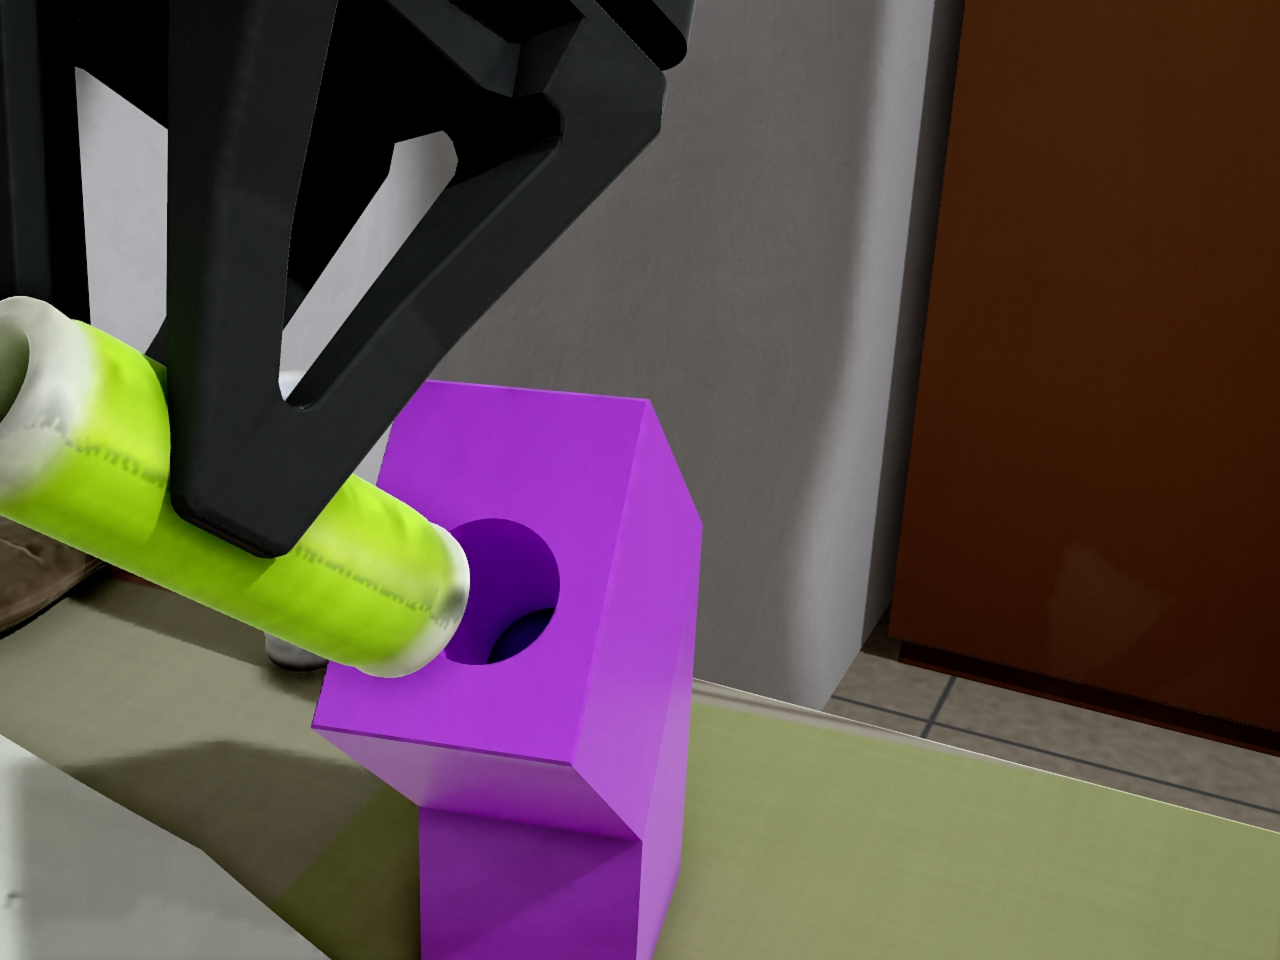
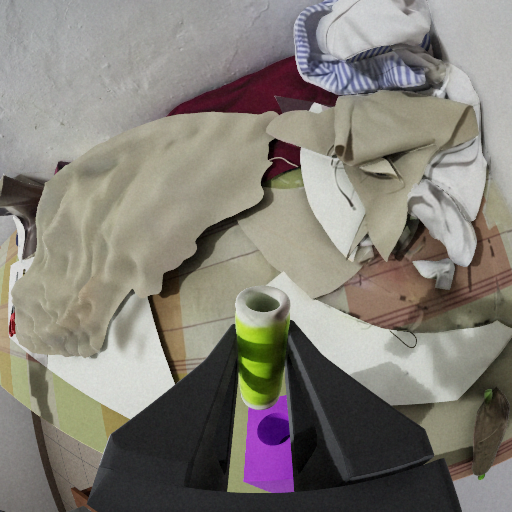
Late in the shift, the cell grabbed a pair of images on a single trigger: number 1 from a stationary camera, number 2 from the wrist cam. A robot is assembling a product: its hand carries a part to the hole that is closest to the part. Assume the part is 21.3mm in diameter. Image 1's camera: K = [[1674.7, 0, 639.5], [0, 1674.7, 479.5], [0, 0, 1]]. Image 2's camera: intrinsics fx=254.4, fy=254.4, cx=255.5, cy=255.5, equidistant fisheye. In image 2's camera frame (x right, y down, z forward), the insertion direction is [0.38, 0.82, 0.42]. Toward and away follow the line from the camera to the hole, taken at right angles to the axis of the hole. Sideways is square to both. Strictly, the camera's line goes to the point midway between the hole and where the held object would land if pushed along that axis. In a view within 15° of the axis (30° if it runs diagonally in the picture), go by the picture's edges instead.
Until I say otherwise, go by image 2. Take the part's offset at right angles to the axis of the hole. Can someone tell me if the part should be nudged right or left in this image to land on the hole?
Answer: It should be nudged left.
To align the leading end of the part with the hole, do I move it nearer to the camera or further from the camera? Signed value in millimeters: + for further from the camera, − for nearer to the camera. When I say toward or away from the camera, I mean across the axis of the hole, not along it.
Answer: -9
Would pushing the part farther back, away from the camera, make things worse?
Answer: Yes
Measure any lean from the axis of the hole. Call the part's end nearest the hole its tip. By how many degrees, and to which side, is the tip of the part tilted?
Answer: 19.0° to the left
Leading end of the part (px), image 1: (410, 603)
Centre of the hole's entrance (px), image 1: (484, 590)
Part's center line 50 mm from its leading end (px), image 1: (100, 446)
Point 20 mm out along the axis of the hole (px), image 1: (442, 538)
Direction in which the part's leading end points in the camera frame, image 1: [0.55, 0.38, 0.74]
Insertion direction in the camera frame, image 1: [0.19, 0.40, 0.90]
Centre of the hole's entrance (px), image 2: (274, 428)
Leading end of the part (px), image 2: (260, 394)
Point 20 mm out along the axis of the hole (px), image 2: (262, 415)
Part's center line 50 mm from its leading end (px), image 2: (262, 329)
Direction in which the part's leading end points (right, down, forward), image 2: [-0.01, 0.89, 0.45]
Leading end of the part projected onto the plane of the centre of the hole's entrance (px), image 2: (275, 413)
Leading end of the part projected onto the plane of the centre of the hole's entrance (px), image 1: (465, 661)
